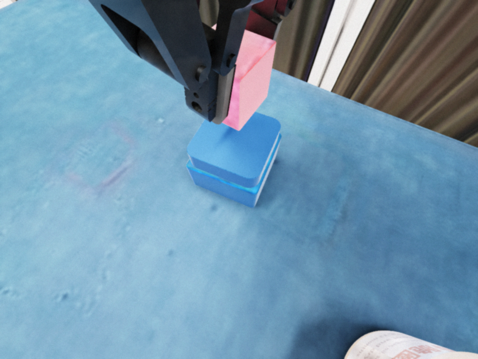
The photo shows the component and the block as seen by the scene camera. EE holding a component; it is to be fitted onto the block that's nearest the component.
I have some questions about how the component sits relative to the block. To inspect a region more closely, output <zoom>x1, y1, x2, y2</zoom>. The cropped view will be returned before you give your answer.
<zoom>130, 40, 310, 220</zoom>
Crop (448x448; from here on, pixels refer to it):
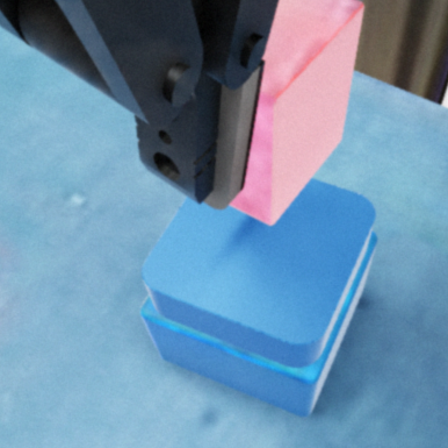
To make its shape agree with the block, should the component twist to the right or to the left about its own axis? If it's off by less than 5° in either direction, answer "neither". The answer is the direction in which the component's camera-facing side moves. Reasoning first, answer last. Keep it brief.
Across its lower end, its midline runs from x=195, y=128 to x=309, y=182
Matched to the block, that would run from x=190, y=134 to x=313, y=175
So it's rolled about 9° to the left
Final answer: right
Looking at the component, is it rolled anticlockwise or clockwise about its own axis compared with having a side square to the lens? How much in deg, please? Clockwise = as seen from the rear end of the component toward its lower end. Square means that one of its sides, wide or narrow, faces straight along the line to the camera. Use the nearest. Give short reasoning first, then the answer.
Across its lower end, its midline runs from x=195, y=128 to x=309, y=182
Square to the camera, that would run from x=183, y=155 to x=318, y=153
So it's rolled about 34° clockwise
Final answer: clockwise, 34°
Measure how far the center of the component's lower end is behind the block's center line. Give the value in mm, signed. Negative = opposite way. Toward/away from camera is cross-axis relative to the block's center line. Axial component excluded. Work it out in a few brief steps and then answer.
Lower end at x=250, y=154, block at x=262, y=239
Gap along the axis ≈ 32.2 mm
Pushed straight on, it lands at x=254, y=232
Its miss has a component of 6.8 px away from the viewer
Scale that way ≈ 2.55 px/mm
Offset = 6.8 / 2.55 = 2.7 mm
Final answer: 2.7
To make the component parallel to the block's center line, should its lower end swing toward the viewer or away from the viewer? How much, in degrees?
away, 1°
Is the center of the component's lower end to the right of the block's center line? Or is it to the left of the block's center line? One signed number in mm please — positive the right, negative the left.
-2.2
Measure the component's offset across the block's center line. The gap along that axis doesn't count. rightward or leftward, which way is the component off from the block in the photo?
leftward
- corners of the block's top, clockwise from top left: x=218, y=146, x=384, y=200, x=316, y=354, x=129, y=281
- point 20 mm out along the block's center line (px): x=260, y=194
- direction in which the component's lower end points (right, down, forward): [-0.02, 0.45, 0.89]
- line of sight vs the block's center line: 37°
